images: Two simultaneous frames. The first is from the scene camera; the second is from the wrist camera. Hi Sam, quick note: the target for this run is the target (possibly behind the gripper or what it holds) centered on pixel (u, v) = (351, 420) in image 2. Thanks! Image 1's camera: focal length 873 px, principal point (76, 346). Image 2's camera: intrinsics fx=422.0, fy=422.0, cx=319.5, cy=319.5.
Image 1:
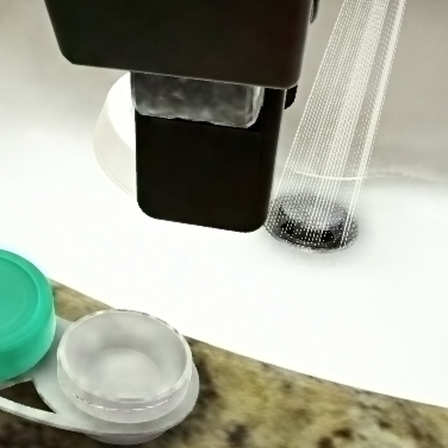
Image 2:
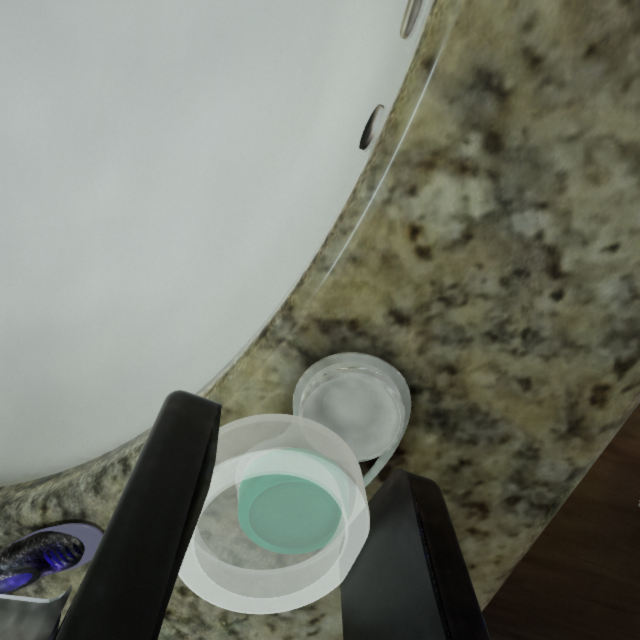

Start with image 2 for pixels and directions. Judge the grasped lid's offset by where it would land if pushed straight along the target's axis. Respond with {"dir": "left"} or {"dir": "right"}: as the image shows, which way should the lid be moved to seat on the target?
{"dir": "right"}
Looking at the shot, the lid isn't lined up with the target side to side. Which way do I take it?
Right
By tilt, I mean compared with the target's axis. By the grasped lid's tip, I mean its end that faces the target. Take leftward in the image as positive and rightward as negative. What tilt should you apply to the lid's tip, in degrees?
-10.9°
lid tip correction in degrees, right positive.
10.9
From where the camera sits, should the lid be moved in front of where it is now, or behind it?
behind
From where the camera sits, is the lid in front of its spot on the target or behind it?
in front
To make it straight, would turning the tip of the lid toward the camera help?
Yes
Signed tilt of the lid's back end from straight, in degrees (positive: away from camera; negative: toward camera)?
-6.0°
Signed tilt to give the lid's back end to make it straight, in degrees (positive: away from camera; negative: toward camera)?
+6.0°
